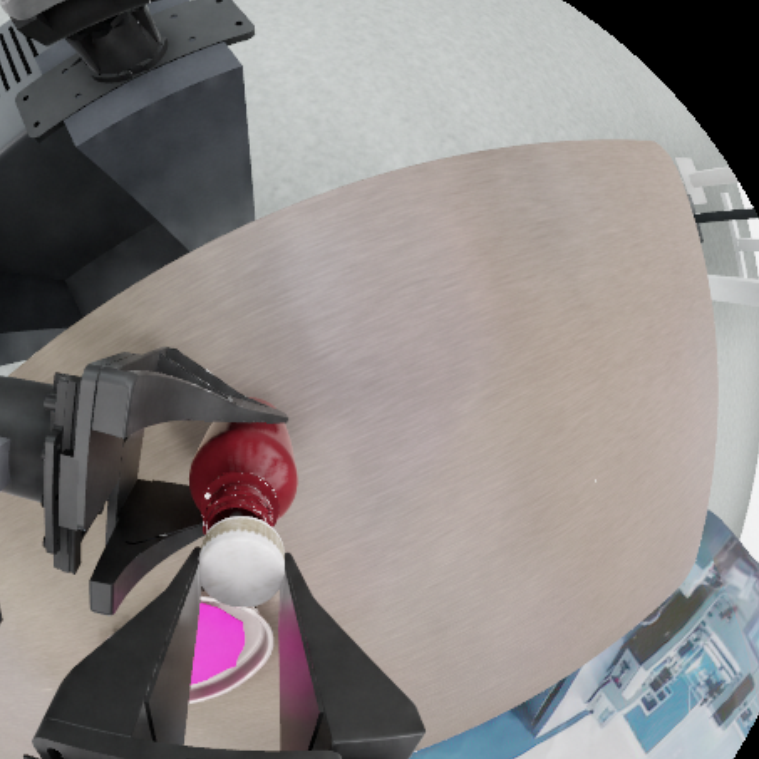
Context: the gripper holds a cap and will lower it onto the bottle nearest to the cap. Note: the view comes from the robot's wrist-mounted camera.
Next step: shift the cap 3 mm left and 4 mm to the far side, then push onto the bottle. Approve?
Not yet. That move goes the wrong way. Move the cap 3 mm left and 4 mm to the near side. Then guide it straight on.

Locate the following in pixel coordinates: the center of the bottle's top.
(236, 533)

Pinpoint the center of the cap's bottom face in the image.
(242, 552)

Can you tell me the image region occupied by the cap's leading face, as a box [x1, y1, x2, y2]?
[201, 515, 284, 585]

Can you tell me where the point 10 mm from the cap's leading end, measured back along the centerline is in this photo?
(241, 567)

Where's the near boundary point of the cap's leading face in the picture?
(246, 515)

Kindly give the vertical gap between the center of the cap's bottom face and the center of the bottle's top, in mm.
6

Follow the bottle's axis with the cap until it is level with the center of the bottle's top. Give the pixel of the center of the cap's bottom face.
(243, 544)
